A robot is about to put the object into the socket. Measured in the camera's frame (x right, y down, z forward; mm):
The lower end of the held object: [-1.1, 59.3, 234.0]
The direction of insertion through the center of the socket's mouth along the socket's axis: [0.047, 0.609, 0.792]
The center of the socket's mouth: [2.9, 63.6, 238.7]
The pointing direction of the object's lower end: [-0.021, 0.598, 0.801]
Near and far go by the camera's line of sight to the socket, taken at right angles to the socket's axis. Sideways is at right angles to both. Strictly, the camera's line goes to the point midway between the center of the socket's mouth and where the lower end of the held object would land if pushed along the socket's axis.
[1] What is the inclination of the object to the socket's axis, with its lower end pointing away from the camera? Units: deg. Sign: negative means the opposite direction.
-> 1
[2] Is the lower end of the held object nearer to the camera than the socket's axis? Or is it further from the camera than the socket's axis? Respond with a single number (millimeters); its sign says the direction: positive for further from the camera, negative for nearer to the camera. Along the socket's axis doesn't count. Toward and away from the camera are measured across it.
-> 0.9
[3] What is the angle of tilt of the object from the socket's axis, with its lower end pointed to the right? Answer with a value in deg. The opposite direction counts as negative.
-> -4
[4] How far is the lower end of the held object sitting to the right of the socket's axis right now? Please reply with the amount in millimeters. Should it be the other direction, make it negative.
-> -3.6
